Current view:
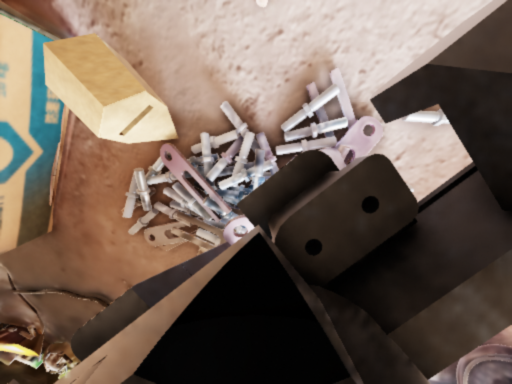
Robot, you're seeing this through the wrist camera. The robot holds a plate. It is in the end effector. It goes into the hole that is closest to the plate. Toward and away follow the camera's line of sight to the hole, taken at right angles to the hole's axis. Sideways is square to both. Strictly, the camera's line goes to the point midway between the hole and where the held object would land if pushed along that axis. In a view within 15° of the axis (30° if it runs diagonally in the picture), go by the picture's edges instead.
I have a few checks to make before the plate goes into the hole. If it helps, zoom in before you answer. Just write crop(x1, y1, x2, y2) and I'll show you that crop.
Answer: crop(20, 40, 290, 310)
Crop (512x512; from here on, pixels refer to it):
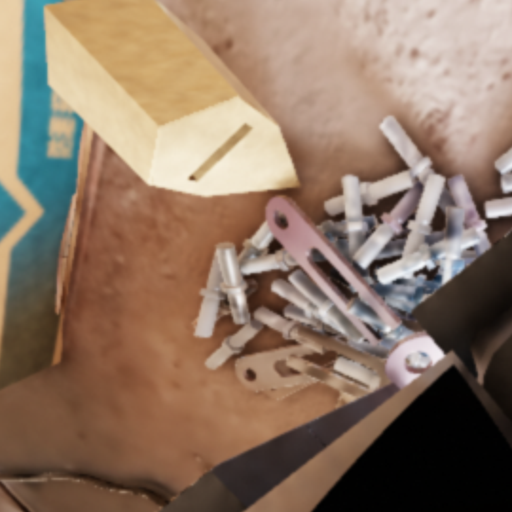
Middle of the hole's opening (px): [220, 153]
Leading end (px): [399, 342]
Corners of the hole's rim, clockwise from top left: [186, 179], [245, 122], [253, 128], [197, 181]
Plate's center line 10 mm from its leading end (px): [418, 360]
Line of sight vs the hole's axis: 59°
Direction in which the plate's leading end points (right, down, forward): [-0.61, -0.70, -0.38]
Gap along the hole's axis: 88 mm
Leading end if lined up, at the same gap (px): [394, 339]
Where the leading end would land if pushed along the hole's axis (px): [201, 130]

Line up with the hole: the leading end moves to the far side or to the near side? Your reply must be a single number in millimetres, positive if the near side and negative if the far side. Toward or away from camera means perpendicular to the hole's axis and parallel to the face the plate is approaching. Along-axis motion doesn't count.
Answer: -13

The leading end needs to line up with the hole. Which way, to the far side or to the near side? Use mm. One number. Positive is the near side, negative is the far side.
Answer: -13

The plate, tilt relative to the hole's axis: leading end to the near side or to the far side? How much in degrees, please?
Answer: Near side, 14°

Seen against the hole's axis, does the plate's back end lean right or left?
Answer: Right

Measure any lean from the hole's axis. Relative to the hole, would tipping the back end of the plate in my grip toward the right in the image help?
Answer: No

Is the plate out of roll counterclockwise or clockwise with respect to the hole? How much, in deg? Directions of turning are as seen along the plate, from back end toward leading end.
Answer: Counterclockwise, 9°
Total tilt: 14°
